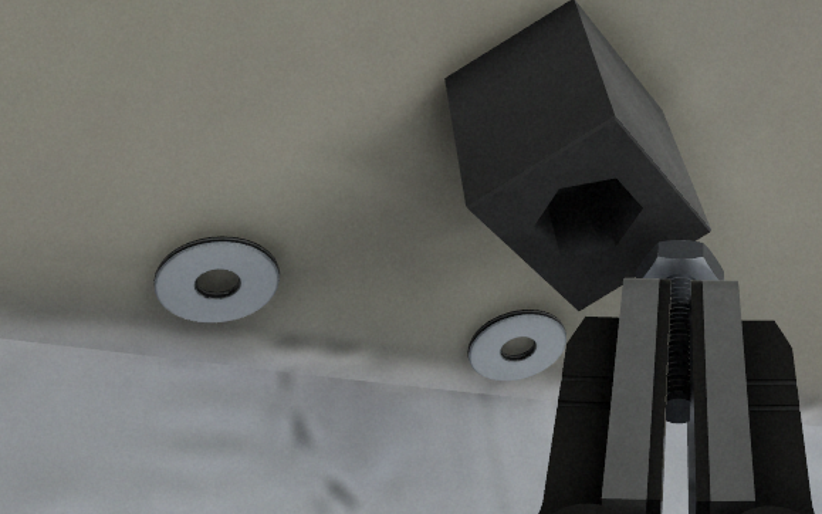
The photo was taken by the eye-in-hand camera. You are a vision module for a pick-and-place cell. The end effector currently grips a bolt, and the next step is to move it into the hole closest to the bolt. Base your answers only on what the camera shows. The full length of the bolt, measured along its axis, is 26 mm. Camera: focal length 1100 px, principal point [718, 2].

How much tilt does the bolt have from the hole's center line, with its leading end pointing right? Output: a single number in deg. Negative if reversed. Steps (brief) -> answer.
Leading end at [680, 268]
20 mm back along its center line: [678, 372]
If it were straight, that would be at [718, 374]
The difference has a component of 37.5 px left
At about 7.28 px/mm, that's 37.5 / 7.28 = 5.2 mm
Its back end leans asin(5.2 / 20) = 15° that way, so its leading end points right
Final answer: 15

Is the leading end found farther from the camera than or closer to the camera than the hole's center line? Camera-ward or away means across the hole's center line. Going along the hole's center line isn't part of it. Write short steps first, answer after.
Leading end at [680, 268], hole at [588, 218]
Gap along the axis ≈ 9.8 mm
Pushed straight in, it lands at [663, 223]
Its miss has a component of 29.2 px farther from the camera
Scale that way ≈ 4.38 px/mm
Offset = 29.2 / 4.38 = 6.7 mm
Final answer: Farther

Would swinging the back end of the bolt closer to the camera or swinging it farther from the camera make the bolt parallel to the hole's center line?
Farther

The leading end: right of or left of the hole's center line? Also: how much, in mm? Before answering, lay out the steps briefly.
Leading end at [680, 268], hole at [588, 218]
Gap along the axis ≈ 9.8 mm
Pushed straight in, it lands at [663, 223]
Its miss has a component of 70.8 px right
Scale that way ≈ 6.4 px/mm
Offset = 70.8 / 6.4 = 11.1 mm
Final answer: 11.1 mm right
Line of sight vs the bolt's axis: 44 degrees
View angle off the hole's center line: 46 degrees
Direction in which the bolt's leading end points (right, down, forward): [-0.02, -0.51, 0.86]
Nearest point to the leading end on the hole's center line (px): [601, 265]
